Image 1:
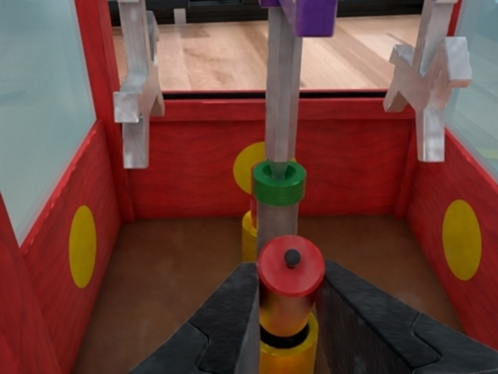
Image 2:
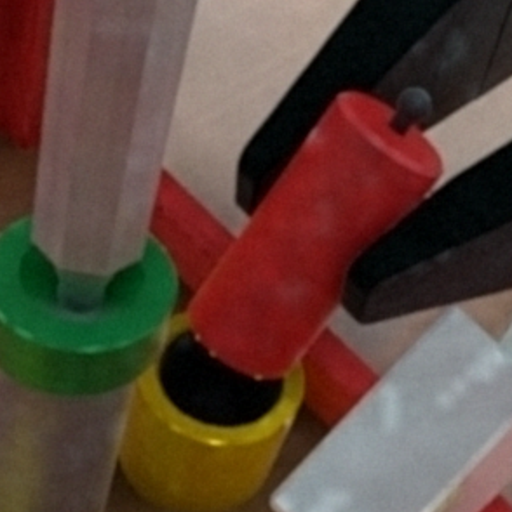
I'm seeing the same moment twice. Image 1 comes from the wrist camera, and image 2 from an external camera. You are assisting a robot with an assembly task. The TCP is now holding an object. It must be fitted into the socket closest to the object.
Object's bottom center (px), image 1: (282, 310)
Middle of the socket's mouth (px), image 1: (281, 325)
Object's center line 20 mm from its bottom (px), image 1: (287, 284)
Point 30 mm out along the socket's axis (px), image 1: (286, 239)
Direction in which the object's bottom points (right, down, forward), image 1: [0.01, 0.53, 0.85]
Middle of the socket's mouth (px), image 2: (223, 372)
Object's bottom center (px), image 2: (238, 339)
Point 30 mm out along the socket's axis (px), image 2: (281, 207)
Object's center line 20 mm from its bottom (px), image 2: (333, 213)
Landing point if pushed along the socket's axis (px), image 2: (228, 370)
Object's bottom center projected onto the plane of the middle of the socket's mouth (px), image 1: (281, 327)
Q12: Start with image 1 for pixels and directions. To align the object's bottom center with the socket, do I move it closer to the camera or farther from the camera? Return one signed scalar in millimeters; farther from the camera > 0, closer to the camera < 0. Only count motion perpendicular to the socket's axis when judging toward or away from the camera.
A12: +0.6
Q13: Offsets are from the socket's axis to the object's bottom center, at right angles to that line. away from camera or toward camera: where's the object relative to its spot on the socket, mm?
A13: toward camera, 0.6 mm
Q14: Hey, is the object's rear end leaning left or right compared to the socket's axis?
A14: Right
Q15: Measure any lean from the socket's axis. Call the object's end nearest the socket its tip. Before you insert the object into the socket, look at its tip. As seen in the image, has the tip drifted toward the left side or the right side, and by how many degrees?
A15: The left side, 2.1 degrees
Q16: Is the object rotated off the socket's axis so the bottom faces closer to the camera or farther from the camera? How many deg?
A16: 25.7 degrees farther
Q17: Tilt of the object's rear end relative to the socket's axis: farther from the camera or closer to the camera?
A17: Closer
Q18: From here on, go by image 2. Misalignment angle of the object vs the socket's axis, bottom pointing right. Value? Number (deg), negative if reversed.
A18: -14.8
